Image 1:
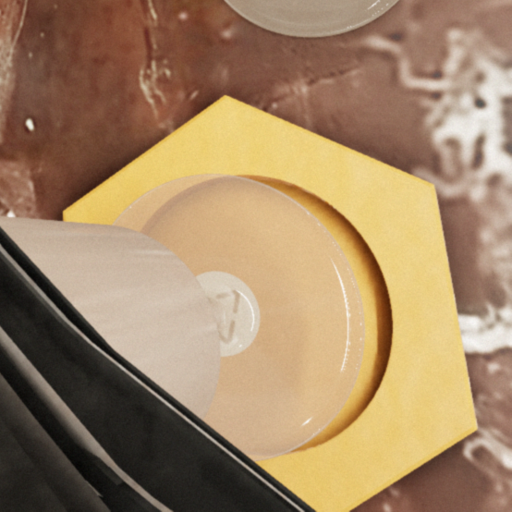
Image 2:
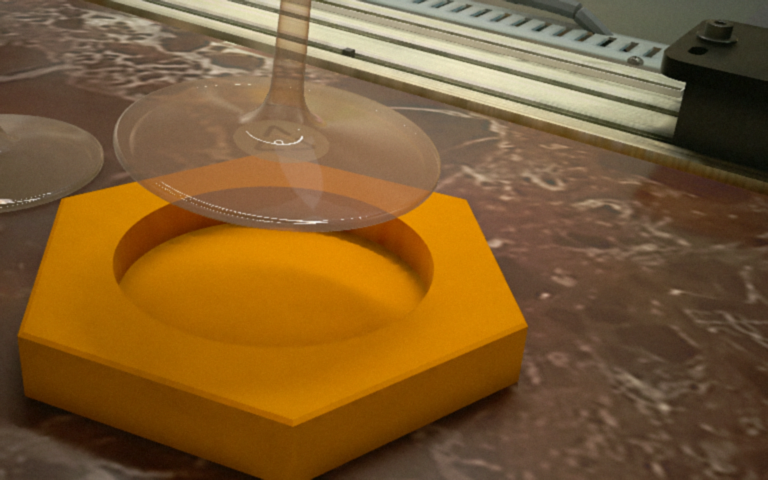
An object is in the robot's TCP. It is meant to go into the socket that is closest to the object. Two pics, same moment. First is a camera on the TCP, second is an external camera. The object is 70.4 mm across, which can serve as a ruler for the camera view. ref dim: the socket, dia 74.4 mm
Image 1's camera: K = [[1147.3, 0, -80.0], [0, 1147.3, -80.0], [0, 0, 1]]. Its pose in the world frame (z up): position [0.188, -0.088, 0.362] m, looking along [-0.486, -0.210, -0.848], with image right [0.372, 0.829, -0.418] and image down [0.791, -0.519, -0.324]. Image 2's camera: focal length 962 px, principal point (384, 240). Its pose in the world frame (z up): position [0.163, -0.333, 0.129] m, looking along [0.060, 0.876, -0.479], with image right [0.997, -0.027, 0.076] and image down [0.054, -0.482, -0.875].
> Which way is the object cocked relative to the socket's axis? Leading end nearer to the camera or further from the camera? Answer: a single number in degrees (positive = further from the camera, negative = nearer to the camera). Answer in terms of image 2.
+3
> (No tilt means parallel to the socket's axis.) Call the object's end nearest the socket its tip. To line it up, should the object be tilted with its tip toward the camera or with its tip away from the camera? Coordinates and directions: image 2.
Tilt it 3° with its tip toward the camera.
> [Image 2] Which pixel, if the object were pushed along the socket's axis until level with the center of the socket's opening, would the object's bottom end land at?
(277, 262)
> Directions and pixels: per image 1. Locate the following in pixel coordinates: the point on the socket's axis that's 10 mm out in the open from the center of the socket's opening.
(243, 308)
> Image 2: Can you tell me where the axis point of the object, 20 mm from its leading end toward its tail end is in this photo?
(289, 62)
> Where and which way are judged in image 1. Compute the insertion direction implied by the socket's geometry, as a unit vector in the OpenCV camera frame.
[0.42, 0.32, 0.85]
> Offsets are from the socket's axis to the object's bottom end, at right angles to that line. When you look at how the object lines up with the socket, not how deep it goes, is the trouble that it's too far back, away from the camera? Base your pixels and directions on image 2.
No
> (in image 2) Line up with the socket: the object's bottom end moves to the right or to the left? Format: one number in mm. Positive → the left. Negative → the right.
+0.3
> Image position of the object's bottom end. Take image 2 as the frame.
(280, 148)
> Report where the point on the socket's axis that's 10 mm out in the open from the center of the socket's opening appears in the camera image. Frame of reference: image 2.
(277, 217)
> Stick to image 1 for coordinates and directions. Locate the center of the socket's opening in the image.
(249, 309)
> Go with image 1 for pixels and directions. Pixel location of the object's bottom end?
(219, 313)
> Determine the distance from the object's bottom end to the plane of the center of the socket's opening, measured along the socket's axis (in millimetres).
28.7
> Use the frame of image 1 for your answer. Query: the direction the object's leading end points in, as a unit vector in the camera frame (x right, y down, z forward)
[0.43, 0.25, 0.87]
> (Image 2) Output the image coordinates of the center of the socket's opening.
(276, 255)
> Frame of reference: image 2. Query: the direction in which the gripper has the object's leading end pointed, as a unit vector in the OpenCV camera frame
[-0.15, 0.85, 0.51]
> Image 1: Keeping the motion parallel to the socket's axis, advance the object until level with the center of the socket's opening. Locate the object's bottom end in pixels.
(240, 316)
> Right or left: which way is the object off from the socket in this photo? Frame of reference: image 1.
It's off to the left.
